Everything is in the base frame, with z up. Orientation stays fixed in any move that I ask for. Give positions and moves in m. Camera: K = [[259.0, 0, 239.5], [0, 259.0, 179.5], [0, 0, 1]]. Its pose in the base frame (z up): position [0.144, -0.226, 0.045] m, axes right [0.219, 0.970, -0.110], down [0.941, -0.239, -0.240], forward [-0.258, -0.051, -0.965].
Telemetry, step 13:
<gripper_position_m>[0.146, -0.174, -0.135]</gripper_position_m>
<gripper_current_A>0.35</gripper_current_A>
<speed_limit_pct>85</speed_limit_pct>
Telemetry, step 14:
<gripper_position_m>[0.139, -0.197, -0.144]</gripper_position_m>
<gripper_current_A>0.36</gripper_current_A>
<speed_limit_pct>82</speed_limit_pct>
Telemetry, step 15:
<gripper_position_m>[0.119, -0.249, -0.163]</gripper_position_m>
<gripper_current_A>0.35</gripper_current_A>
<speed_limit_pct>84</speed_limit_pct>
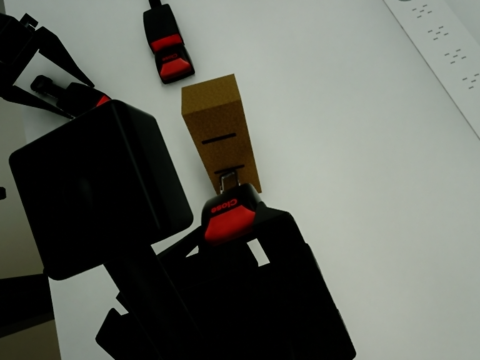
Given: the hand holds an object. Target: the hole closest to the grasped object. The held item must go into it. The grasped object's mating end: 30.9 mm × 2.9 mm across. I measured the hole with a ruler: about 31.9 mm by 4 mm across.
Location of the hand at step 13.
[0.146, -0.174, -0.135]
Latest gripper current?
0.35 A
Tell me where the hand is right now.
[0.119, -0.249, -0.163]
